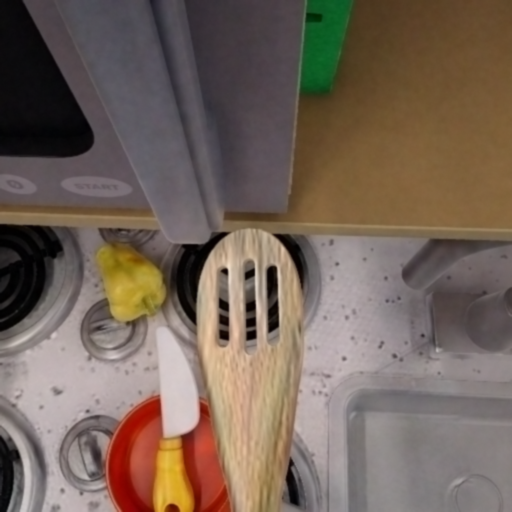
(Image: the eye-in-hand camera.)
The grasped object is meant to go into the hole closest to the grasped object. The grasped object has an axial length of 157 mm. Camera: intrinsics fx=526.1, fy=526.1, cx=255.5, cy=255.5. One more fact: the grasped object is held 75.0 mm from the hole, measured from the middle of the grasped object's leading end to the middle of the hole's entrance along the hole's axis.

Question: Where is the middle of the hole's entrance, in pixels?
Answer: (274, 17)
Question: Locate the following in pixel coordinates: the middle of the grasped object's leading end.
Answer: (246, 228)
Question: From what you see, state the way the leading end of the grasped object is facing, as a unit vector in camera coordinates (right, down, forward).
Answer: [-0.03, -0.96, 0.29]
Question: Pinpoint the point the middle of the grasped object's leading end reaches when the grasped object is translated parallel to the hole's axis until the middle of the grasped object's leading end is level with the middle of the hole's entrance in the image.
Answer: (242, 35)
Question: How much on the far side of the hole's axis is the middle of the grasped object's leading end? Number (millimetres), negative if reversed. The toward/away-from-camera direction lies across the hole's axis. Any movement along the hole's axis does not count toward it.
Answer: 7.9
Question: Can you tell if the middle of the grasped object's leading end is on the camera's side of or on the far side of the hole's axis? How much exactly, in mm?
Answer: Far side, 7.9 mm
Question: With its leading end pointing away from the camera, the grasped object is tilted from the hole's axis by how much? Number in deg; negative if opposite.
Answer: -4
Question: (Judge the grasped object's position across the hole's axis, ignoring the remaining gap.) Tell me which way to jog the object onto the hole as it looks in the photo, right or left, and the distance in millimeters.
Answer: Right, 11.4 millimeters
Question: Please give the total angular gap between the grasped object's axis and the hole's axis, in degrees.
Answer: 4°
